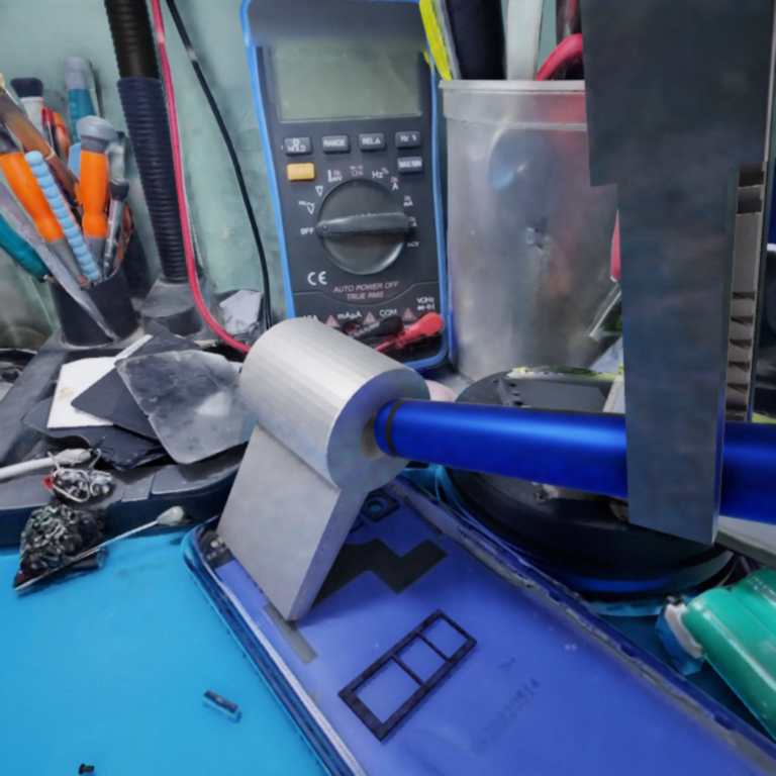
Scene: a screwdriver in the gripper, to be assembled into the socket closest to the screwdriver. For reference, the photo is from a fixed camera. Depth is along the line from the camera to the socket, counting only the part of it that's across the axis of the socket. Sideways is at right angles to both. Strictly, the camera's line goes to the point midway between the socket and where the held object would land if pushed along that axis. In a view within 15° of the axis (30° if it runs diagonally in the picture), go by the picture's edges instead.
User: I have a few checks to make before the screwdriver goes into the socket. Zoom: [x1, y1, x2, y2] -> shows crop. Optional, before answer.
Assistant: [300, 270, 630, 600]
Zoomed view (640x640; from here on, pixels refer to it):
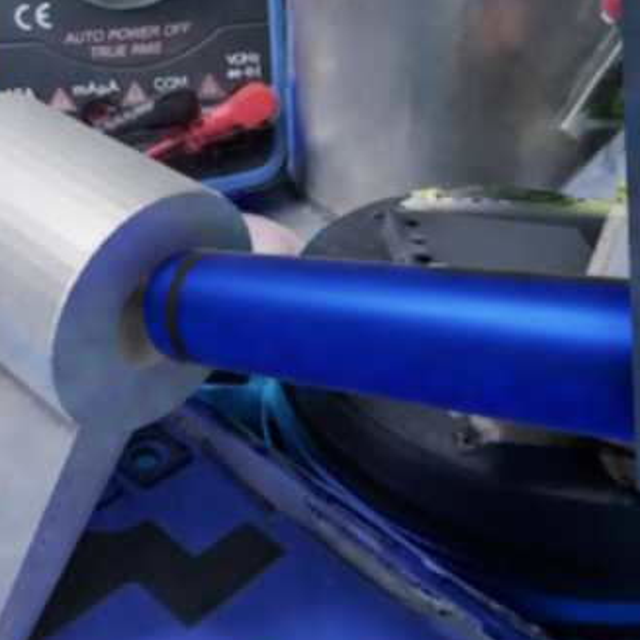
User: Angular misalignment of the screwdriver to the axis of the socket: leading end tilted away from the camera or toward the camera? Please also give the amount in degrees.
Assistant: away, 9°
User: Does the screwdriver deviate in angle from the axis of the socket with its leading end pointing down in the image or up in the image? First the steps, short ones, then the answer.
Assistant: Leading end at [176, 304]
50 mm back along its center line: [502, 344]
If it were straight, that would be at [472, 493]
The difference has a component of 139.1 px up in the image
At about 8.95 px/mm, that's 139.1 / 8.95 = 15.5 mm
Its back end leans asin(15.5 / 50) = 18° that way, so its leading end points down in the image
So: down
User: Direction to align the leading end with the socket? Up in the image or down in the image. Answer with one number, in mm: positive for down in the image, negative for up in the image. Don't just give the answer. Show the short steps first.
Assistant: Leading end at [176, 304], socket at [160, 316]
Gap along the axis ≈ 2.2 mm
Pushed straight in, it lands at [166, 297]
Its miss has a component of 18.4 px up in the image
Scale that way ≈ 6.82 px/mm
Offset = 18.4 / 6.82 = 2.7 mm
So: 2.7
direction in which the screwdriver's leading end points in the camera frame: [-0.71, -0.04, 0.70]
